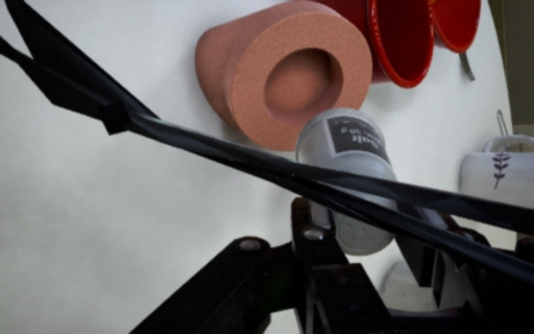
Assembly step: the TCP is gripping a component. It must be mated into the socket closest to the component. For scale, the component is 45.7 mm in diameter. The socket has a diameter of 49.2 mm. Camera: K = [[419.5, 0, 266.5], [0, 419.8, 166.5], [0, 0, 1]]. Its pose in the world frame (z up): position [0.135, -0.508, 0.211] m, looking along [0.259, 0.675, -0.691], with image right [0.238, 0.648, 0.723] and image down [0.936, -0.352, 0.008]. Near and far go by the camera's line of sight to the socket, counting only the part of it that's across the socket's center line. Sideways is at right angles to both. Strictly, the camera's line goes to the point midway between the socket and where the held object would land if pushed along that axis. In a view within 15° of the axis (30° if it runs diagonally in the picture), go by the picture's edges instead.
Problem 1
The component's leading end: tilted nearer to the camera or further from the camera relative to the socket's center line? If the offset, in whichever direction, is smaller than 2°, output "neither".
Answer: Further
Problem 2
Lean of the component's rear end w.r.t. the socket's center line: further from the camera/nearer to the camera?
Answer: Nearer
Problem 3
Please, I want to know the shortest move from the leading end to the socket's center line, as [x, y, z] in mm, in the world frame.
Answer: [-13.1, -5.0, 3.9]
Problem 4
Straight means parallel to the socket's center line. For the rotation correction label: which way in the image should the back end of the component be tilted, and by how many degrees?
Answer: Right, 9°
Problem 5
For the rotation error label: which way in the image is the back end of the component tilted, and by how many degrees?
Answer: Left, 9°
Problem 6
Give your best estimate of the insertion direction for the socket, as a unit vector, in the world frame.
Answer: [-0.42, 0.52, -0.74]
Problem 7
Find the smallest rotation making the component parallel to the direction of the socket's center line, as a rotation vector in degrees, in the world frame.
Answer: [-16, 7, 14]
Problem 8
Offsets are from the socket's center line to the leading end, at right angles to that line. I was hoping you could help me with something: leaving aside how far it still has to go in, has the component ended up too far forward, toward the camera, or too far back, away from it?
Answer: back
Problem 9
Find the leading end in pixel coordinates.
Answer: [339, 148]
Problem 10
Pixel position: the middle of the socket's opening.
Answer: [304, 89]
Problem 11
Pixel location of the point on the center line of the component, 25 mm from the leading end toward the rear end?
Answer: [345, 170]
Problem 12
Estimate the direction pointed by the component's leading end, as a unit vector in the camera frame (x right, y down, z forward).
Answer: [0.03, -0.46, 0.89]
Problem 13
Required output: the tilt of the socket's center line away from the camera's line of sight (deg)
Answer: 35
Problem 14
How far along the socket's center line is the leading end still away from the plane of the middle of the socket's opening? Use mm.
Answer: 42.5 mm
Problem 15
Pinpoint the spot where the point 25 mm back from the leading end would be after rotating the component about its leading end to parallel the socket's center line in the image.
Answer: [361, 177]
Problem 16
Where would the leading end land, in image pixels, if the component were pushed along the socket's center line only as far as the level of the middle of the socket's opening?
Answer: [308, 109]
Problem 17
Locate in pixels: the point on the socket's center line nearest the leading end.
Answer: [335, 126]
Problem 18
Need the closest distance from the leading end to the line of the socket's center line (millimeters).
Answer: 14.5
